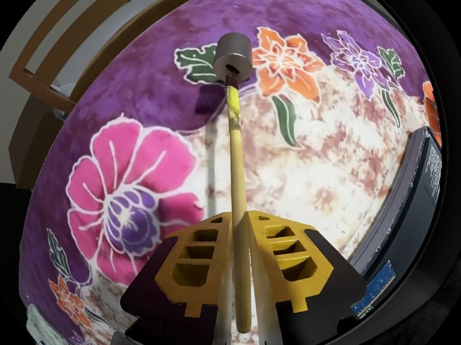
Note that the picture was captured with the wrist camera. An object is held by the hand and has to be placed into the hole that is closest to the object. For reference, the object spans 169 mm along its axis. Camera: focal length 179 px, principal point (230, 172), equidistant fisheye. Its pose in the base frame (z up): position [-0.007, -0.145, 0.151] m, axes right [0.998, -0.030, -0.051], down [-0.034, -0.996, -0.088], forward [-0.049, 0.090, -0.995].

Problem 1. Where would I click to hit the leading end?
(231, 77)
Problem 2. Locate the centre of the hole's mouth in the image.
(232, 69)
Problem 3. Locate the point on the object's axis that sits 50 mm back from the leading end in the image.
(235, 146)
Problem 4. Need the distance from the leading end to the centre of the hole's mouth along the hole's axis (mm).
2 mm
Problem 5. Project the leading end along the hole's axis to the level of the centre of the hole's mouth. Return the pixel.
(231, 75)
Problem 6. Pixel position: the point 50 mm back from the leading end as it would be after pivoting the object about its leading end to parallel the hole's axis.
(226, 141)
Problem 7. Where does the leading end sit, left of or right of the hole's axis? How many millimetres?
0 mm
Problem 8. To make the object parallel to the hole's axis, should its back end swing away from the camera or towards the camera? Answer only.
Towards
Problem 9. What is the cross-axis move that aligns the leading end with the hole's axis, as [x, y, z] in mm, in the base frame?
[0.9, 1.1, 5.8]
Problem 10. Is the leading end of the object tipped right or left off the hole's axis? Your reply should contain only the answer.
Left
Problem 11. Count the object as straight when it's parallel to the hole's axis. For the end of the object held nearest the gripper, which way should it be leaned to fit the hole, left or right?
left
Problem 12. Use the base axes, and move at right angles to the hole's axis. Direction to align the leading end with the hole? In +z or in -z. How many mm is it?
+z, 6 mm
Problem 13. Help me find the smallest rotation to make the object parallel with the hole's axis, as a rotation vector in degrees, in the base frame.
[-8, -1, -6]
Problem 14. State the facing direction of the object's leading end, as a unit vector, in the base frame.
[-0.02, 1.00, -0.07]
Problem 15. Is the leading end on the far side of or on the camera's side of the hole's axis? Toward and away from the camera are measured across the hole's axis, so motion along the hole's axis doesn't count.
Far side
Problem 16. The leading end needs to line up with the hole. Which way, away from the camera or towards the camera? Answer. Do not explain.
Towards
